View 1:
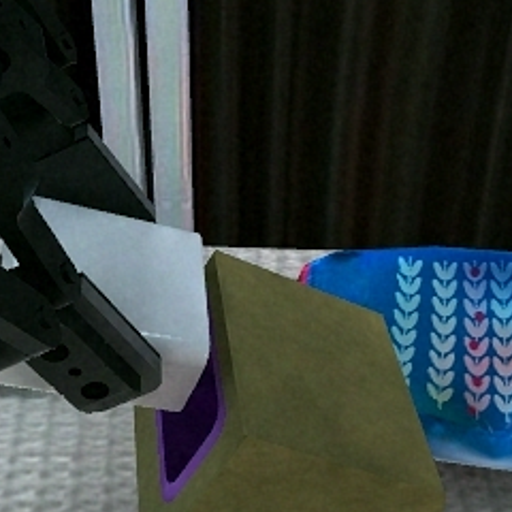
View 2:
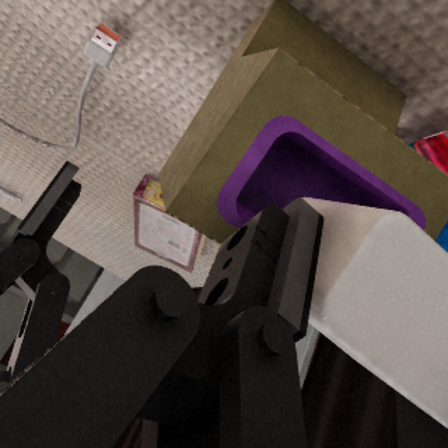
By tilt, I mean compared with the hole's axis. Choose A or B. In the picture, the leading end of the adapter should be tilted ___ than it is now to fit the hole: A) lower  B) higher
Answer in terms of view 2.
B
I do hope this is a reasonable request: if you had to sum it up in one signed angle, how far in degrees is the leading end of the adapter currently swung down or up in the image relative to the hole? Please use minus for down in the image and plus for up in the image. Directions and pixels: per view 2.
-8.0°
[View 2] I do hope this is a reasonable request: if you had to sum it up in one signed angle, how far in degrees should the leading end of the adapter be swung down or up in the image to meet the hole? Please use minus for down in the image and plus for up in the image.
+8.0°
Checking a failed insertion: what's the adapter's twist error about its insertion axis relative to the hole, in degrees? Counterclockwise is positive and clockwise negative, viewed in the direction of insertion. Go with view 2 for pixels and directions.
-7.3°
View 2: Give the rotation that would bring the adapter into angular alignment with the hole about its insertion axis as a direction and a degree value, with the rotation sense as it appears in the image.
anticlockwise 7.3 deg
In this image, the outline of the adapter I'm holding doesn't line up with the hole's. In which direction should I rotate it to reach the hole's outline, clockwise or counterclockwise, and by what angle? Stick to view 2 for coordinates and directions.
Counterclockwise, 7.3°.
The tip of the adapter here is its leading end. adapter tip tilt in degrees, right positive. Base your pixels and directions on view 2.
-4.9
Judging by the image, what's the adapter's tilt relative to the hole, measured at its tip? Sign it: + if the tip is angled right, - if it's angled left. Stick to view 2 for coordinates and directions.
-4.9°
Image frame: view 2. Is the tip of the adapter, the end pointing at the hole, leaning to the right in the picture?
No
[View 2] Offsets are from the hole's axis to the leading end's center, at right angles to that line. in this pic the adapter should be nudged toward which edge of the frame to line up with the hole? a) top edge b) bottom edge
a
